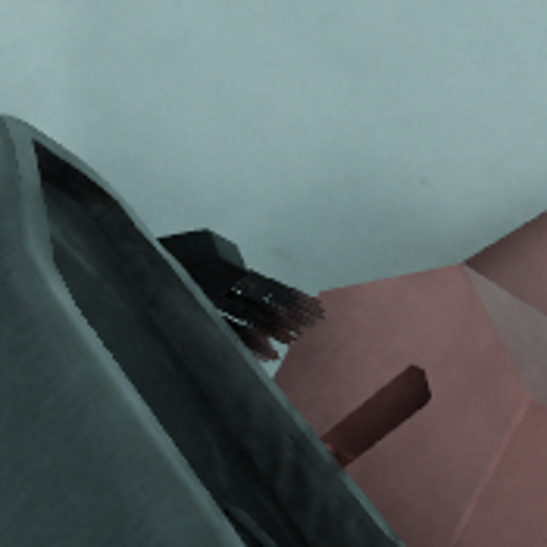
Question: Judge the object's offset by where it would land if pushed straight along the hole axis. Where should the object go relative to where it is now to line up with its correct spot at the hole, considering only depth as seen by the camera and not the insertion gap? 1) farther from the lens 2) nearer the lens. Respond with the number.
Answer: 2
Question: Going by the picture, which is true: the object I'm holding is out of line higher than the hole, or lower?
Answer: higher
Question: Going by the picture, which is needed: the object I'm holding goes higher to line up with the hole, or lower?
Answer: lower
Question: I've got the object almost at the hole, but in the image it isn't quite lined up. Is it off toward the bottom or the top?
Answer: top
